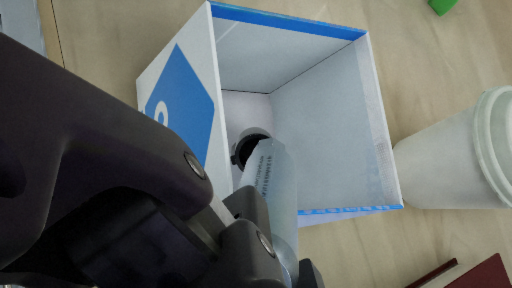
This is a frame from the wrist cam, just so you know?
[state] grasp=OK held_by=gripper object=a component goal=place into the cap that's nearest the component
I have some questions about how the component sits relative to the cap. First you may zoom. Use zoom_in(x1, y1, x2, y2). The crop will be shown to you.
zoom_in(220, 110, 320, 210)
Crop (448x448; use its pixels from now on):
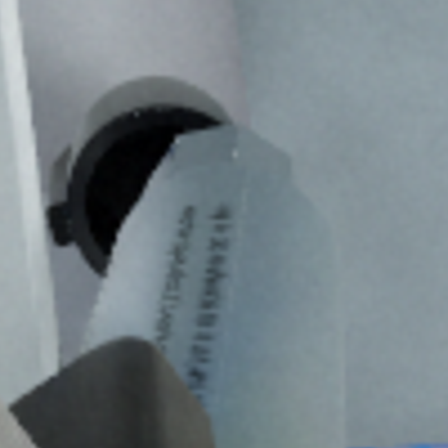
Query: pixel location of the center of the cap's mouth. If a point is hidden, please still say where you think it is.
(164, 203)
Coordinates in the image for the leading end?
(224, 199)
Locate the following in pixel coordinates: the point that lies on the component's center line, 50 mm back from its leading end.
(197, 355)
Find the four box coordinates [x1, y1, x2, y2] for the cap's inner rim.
[85, 125, 242, 280]
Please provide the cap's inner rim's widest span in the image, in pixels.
158 px
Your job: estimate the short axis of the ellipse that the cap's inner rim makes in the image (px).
154 px
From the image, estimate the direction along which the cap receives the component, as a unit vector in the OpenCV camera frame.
[-0.03, -0.16, 0.99]
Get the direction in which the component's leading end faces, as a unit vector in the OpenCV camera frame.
[0.07, -0.23, 0.97]
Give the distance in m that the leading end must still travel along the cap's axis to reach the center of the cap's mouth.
Can't tell exactly when looking along the axis: roughly 0.017 to 0.043 m. A look from the side would help.
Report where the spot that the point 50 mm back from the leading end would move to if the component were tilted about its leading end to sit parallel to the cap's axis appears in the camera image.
(261, 308)
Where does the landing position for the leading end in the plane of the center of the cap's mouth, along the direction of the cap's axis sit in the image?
(213, 167)
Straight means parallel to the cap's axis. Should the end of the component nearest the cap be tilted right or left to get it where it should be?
left
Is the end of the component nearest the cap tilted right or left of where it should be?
right
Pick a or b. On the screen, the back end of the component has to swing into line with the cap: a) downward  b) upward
b
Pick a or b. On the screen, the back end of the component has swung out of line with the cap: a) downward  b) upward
a
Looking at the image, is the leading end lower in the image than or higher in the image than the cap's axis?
Higher
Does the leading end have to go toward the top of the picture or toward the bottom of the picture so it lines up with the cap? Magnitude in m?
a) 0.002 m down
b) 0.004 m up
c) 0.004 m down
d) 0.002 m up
c
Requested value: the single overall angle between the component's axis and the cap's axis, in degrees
7.4°
